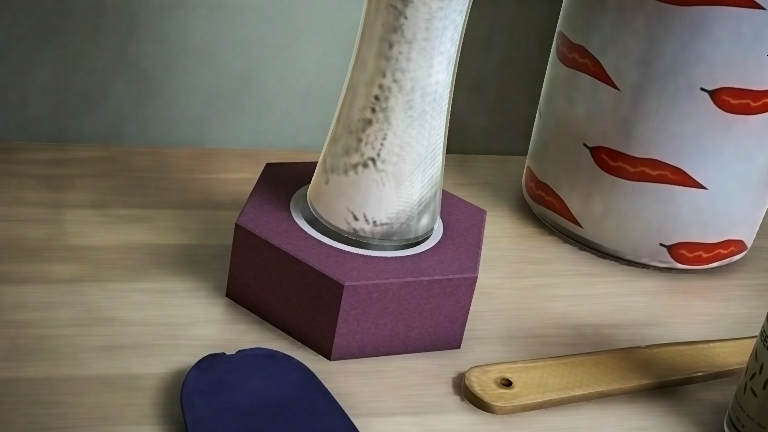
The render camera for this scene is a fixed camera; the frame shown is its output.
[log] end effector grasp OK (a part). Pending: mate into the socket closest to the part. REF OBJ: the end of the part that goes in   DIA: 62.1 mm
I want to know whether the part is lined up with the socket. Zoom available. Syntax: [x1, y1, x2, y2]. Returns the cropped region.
[210, 0, 540, 330]
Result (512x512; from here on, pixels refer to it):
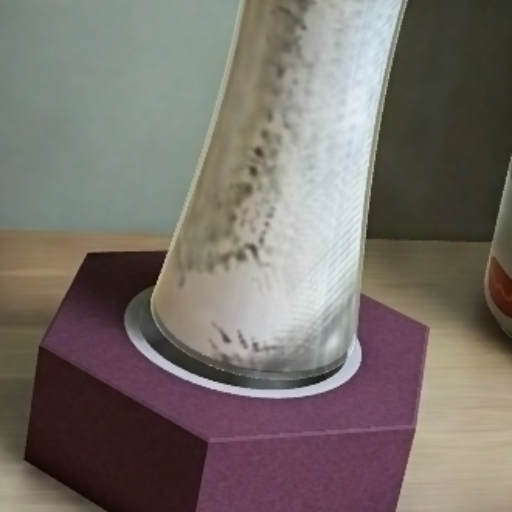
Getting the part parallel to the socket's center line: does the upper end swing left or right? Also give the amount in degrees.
1° left
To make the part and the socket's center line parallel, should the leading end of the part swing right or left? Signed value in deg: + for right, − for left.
1
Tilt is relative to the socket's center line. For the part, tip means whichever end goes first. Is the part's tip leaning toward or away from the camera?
It's leaning away from the camera.
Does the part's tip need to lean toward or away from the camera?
It needs to lean toward the camera.
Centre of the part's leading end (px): x=253, y=322
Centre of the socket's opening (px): x=243, y=334
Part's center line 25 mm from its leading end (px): x=269, y=249
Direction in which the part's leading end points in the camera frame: [-0.19, 0.83, 0.52]
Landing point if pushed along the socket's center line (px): x=251, y=333
